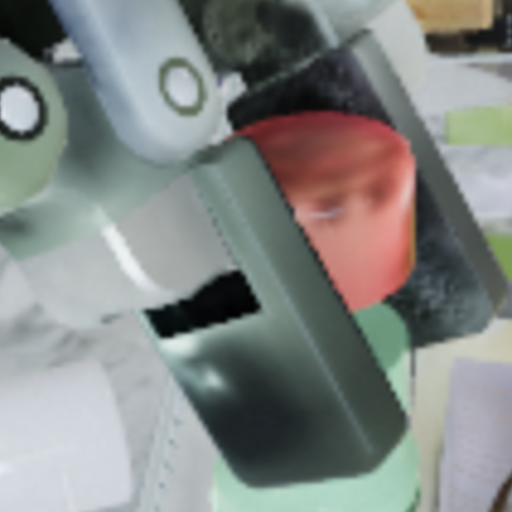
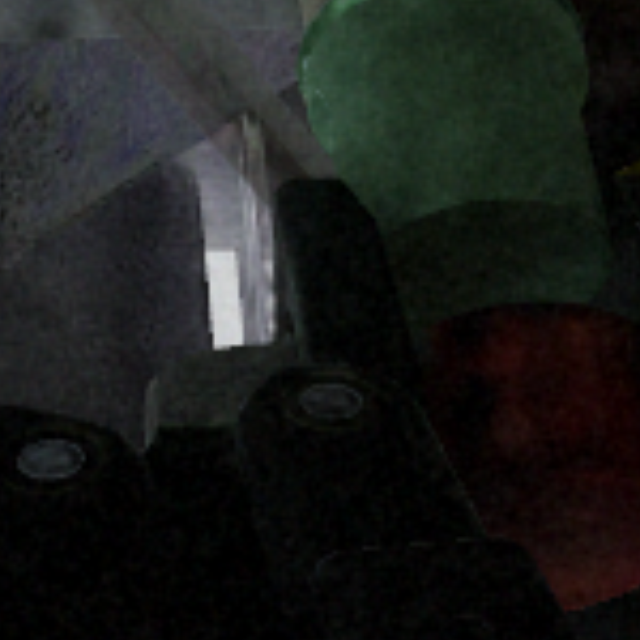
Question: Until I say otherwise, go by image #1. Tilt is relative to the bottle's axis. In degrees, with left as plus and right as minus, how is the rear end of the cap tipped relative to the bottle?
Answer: +2°
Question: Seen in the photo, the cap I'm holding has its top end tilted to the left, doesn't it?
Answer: Yes
